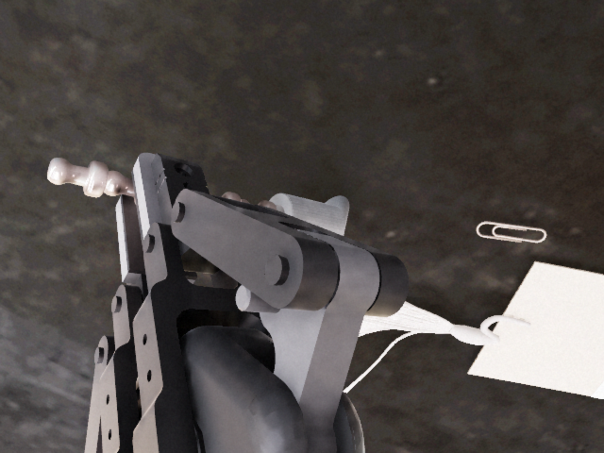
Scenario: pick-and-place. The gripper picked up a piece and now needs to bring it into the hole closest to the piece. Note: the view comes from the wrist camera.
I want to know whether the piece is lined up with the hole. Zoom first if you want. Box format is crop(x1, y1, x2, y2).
crop(200, 180, 300, 280)
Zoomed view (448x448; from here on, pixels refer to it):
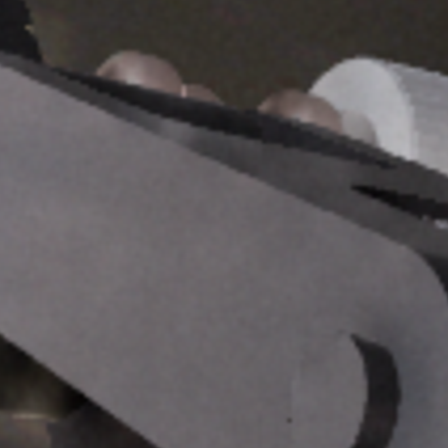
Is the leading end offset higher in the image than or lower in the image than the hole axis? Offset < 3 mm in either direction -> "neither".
neither
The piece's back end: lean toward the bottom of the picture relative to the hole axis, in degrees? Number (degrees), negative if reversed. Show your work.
Leading end at (316, 161)
10 mm back along its center line: (221, 140)
If it were straight, that would be at (222, 142)
The difference has a component of 1.7 px toward the top of the picture
At about 11.37 px/mm, that's 1.7 / 11.37 = 0.1 mm
Its back end leans asin(0.1 / 10) = 1° that way, so its leading end points toward the bottom of the picture
So: -1
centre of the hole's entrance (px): (340, 175)
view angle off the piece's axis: 59°
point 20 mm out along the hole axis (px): (145, 136)
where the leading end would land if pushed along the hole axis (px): (333, 164)
